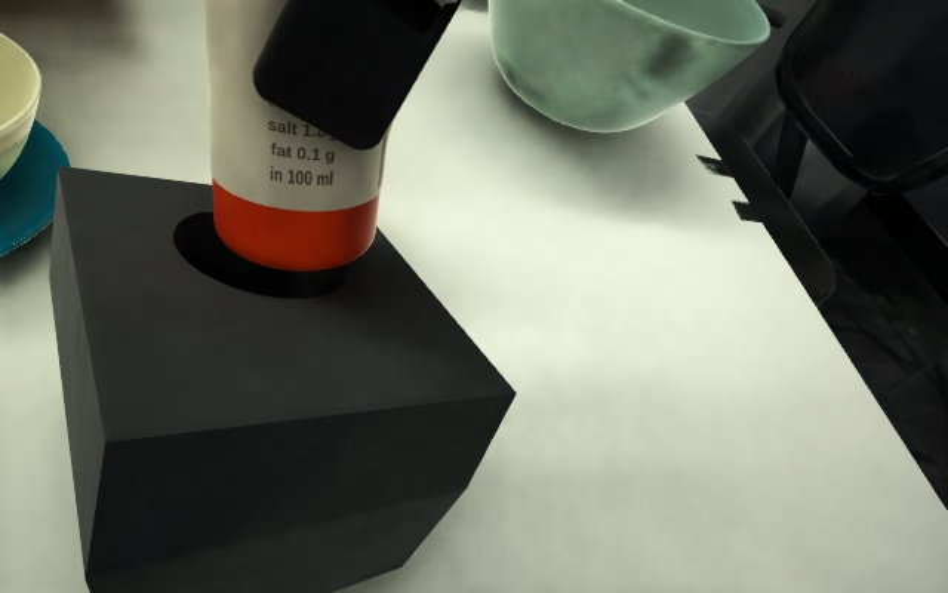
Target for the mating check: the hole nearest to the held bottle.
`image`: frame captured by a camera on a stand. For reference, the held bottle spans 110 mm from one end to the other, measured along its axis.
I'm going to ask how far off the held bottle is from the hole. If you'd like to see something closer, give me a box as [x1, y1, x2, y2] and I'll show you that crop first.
[70, 0, 440, 370]
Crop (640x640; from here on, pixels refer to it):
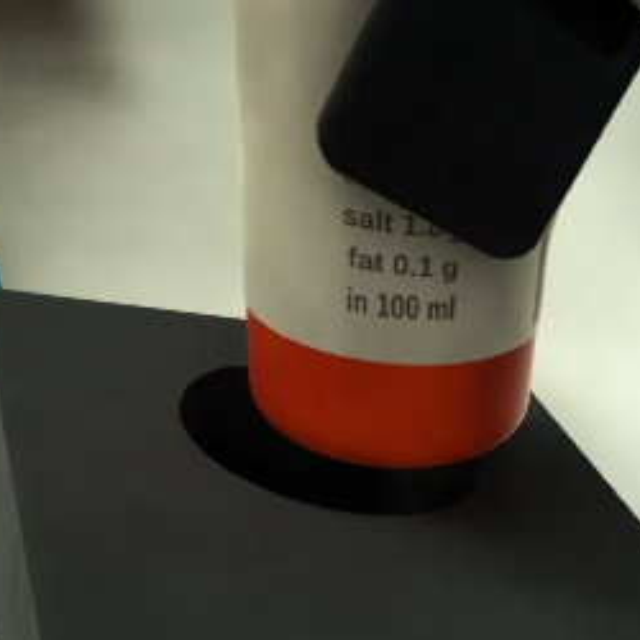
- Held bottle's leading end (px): x=393, y=410
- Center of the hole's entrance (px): x=339, y=432
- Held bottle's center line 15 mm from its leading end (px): x=397, y=298
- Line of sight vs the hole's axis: 62°
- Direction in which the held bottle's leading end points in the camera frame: [-0.19, 0.82, 0.54]
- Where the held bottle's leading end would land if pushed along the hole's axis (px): x=384, y=439
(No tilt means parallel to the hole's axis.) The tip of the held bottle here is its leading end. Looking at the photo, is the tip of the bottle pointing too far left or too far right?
It's pointing too far right.
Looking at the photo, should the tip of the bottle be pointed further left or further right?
It should be pointed further left.
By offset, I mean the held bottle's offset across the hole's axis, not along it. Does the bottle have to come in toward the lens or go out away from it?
in
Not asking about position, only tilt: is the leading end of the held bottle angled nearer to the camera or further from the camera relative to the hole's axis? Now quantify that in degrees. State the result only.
Further, 4°
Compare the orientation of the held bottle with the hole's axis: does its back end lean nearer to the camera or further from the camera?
Nearer
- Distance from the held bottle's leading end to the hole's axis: 5.6 mm
